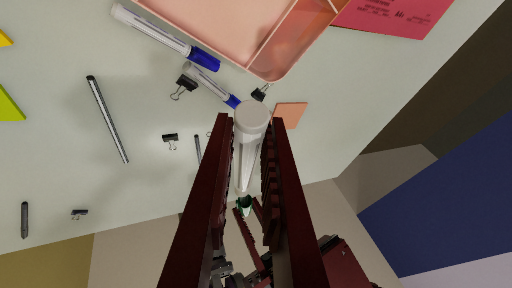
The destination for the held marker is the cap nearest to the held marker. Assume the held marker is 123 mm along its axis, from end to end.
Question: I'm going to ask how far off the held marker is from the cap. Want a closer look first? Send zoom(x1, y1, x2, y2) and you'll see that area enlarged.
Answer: zoom(200, 140, 300, 240)
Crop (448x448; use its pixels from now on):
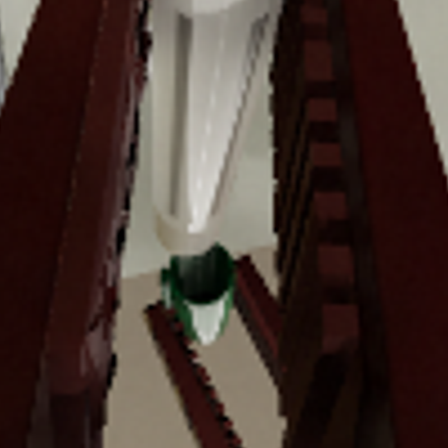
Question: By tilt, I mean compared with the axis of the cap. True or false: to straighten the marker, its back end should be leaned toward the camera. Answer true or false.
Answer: false
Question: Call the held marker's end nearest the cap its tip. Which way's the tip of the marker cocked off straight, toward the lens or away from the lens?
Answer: Away
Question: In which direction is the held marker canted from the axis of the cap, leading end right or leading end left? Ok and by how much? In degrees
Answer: left, 3.0°
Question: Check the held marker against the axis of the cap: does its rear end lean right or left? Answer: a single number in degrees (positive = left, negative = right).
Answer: -3.0
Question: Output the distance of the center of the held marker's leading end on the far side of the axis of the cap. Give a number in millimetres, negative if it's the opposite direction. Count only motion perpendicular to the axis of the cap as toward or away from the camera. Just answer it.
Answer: +0.5
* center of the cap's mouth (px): [201, 271]
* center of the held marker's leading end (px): [187, 224]
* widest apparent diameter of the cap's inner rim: 62 px
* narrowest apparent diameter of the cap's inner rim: 60 px
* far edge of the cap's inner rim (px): [199, 241]
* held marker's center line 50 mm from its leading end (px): [197, 151]
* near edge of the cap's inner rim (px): [203, 302]
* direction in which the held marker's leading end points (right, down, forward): [-0.10, 0.44, 0.89]
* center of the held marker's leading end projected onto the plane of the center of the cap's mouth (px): [191, 270]
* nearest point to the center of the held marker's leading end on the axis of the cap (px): [198, 226]
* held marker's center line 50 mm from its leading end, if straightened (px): [177, 117]
